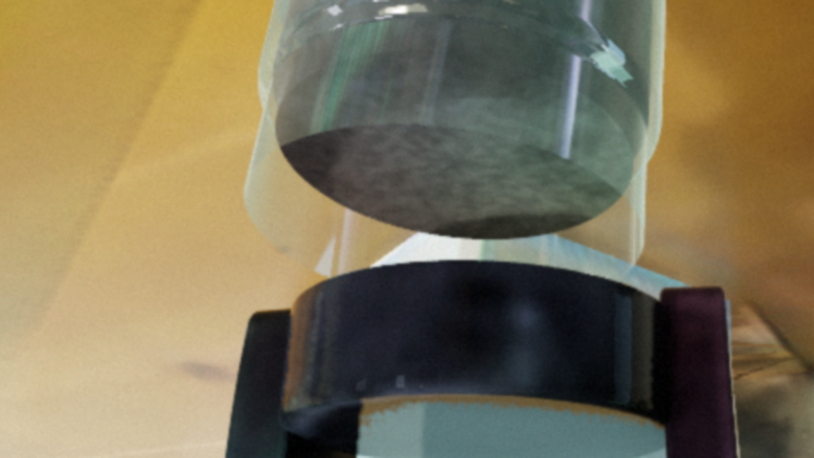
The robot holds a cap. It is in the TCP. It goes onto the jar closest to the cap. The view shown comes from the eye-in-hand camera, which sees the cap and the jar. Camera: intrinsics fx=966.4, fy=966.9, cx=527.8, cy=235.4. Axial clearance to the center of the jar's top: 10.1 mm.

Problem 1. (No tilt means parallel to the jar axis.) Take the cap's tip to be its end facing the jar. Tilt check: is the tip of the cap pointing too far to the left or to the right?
left
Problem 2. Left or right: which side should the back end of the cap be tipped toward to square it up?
Left
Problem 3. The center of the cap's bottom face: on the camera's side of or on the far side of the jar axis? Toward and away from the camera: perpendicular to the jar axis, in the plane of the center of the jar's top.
Far side
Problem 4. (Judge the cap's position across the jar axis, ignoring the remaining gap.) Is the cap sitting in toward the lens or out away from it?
out
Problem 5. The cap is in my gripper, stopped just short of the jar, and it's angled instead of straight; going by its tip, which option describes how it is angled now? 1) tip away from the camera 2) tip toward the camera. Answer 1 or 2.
2
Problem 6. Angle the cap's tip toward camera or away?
away
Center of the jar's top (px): x=454, y=160
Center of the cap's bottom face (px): x=485, y=326
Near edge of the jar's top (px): x=462, y=52
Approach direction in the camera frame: [0.08, -0.89, 0.44]
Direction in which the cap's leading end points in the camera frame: [0.03, -0.92, 0.38]
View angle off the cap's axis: 73°
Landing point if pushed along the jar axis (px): x=494, y=249
